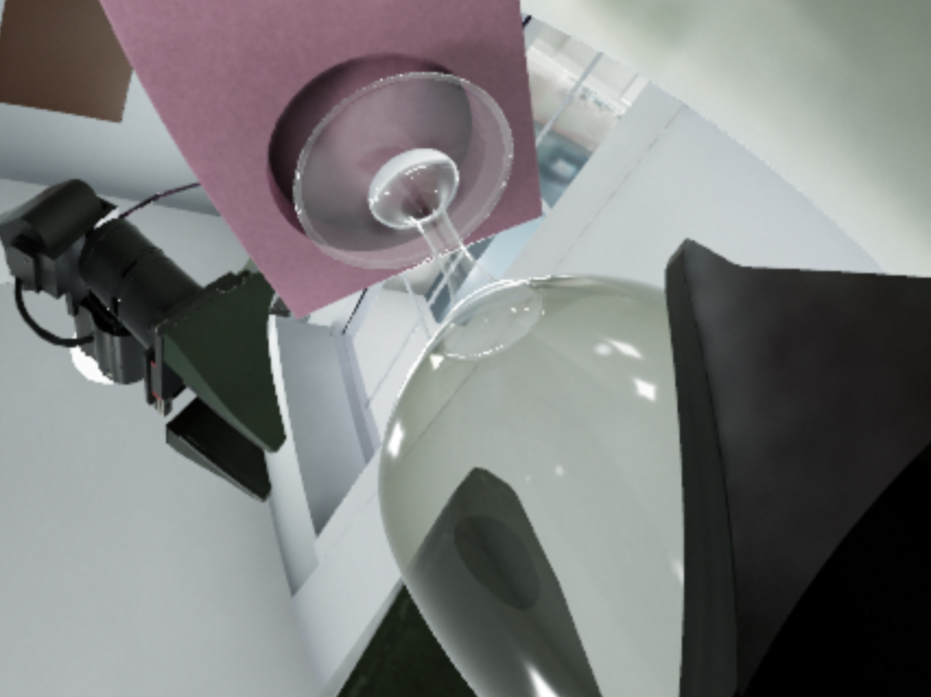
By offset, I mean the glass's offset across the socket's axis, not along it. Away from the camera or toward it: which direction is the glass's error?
Away from the camera.
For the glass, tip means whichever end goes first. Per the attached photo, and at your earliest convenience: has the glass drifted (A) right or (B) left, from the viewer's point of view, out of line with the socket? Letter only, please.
A
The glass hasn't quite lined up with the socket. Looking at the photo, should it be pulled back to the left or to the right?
It should be pulled back to the left.
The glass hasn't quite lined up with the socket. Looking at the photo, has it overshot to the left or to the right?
It has overshot to the right.
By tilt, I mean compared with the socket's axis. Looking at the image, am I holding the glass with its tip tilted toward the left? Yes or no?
Yes
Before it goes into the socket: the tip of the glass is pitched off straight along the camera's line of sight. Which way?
Toward the lens
